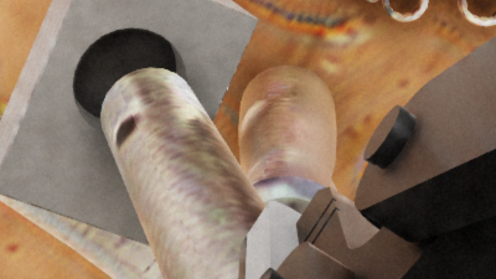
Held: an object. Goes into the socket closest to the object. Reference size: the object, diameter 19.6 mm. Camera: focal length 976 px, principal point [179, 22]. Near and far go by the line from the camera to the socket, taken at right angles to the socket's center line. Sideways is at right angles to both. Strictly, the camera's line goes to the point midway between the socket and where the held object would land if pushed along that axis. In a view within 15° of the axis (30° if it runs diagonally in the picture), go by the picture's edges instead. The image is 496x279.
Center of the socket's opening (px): [130, 84]
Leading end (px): [149, 113]
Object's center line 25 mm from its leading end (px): [176, 166]
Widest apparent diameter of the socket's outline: 116 px
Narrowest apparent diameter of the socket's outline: 110 px
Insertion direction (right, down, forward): [-0.19, -0.20, 0.96]
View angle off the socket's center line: 17°
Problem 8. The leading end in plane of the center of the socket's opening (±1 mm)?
No
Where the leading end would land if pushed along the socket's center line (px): [144, 106]
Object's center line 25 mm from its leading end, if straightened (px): [171, 154]
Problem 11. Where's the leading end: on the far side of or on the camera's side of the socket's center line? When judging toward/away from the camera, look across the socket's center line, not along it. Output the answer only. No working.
Far side
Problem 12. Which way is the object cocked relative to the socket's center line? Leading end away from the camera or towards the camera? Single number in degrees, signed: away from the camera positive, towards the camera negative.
-6
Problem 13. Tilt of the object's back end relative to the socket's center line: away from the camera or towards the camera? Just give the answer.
Away
